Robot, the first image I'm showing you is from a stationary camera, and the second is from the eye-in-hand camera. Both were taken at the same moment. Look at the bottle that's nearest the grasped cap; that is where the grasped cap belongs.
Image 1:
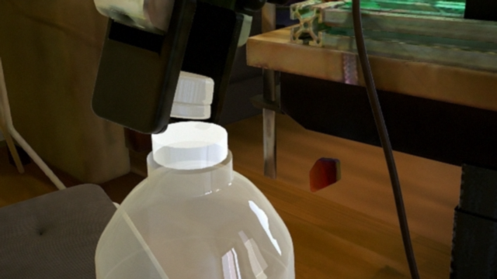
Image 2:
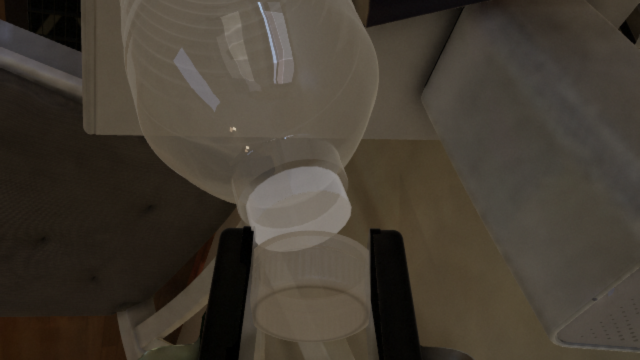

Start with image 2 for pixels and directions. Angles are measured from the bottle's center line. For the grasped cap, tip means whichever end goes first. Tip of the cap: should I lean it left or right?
Left.

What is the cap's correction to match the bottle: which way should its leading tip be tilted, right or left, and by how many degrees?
Left, 15 degrees

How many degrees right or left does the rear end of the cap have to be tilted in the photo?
15° right.

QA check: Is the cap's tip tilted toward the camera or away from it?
The tip is tilted 7° away from the camera.

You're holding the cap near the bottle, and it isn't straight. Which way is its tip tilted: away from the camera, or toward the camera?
away

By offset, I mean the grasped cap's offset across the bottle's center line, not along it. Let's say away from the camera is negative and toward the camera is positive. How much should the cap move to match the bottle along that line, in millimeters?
+8.5 mm
